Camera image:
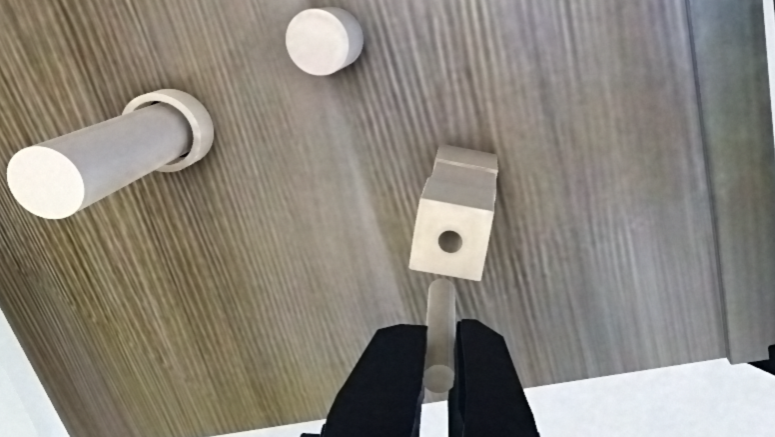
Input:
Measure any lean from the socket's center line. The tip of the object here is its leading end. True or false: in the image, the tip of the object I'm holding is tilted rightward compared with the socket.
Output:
False
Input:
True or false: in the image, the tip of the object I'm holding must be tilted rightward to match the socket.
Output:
True
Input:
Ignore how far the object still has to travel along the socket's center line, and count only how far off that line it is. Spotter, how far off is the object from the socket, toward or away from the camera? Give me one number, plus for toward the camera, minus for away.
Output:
-2.0 mm
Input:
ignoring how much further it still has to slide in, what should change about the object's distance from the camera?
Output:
make it closer
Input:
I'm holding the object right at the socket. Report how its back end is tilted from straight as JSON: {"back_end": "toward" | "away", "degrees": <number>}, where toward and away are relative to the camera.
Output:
{"back_end": "toward", "degrees": 2}
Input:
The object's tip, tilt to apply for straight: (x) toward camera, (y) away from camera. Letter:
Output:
x
